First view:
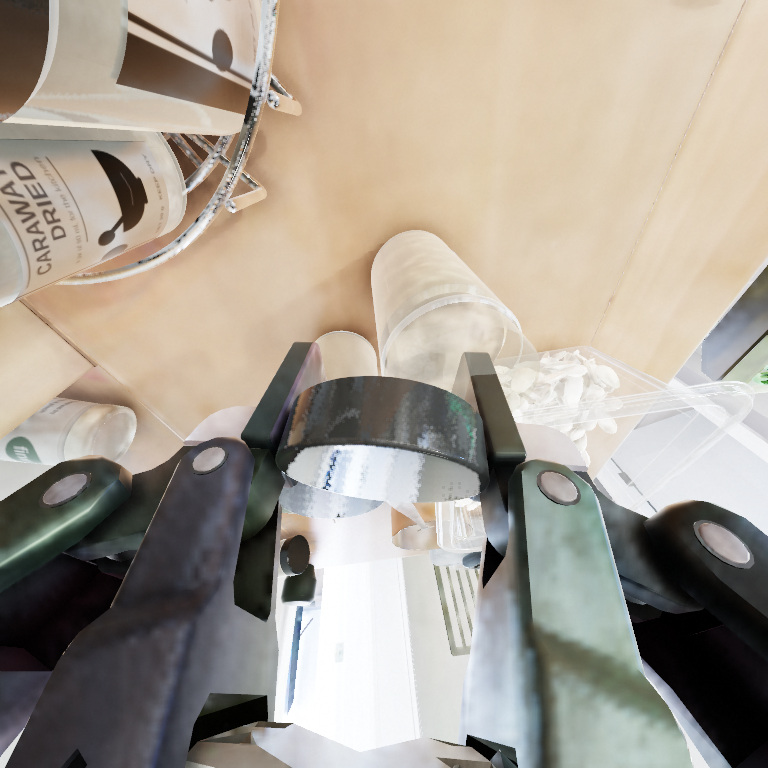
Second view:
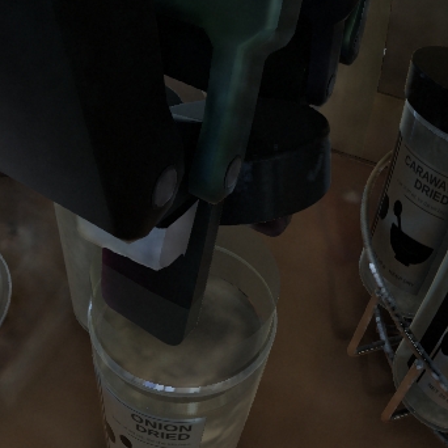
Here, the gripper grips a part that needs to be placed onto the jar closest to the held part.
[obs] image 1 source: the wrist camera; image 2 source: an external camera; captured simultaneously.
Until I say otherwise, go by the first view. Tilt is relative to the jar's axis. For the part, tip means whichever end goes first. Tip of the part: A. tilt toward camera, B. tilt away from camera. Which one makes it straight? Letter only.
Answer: B

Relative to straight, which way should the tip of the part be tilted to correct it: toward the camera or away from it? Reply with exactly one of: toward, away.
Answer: away

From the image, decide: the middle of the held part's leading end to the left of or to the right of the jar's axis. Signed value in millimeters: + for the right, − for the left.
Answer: -21.3

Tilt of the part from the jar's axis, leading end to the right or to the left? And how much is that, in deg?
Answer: Right, 13 degrees

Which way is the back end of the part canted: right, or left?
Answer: It's canted left.
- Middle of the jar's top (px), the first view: (463, 392)
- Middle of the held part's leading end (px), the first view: (385, 429)
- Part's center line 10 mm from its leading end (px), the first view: (381, 470)
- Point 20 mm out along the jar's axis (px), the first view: (492, 458)
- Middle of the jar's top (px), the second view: (185, 271)
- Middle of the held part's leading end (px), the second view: (228, 178)
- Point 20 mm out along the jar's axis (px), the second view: (188, 194)
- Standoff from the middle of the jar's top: 8.8 mm
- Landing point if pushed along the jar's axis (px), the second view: (226, 209)
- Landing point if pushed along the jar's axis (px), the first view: (383, 402)
